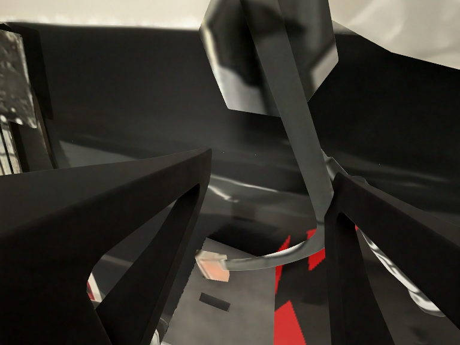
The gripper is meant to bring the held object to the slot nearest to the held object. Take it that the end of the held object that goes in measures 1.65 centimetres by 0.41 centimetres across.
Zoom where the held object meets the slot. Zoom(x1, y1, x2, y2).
zoom(120, 175, 290, 345)
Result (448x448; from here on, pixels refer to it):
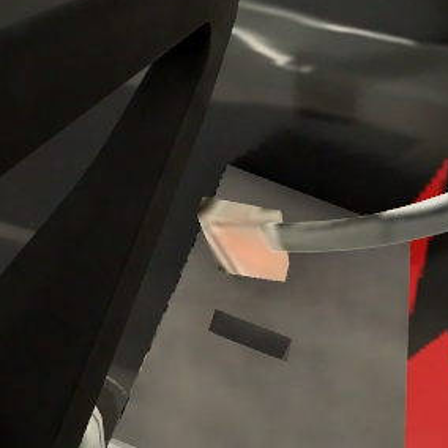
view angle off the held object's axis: 31 deg
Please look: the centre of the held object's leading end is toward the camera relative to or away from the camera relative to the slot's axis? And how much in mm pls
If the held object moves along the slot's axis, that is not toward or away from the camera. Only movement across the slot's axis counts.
away, 3.9 mm
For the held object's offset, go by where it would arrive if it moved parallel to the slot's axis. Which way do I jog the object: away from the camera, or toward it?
toward
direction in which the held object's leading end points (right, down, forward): [-0.06, 0.82, 0.57]
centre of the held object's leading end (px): (248, 269)
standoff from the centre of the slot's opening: 13.4 mm
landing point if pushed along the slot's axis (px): (232, 307)
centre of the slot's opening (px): (250, 335)
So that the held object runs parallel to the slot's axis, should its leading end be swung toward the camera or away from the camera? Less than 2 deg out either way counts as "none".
toward
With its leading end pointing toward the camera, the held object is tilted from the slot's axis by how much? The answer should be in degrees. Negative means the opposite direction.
-10
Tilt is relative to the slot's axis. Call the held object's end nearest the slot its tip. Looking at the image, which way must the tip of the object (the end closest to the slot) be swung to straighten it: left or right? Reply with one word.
left
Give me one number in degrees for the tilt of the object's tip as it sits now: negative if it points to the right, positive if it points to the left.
-11°
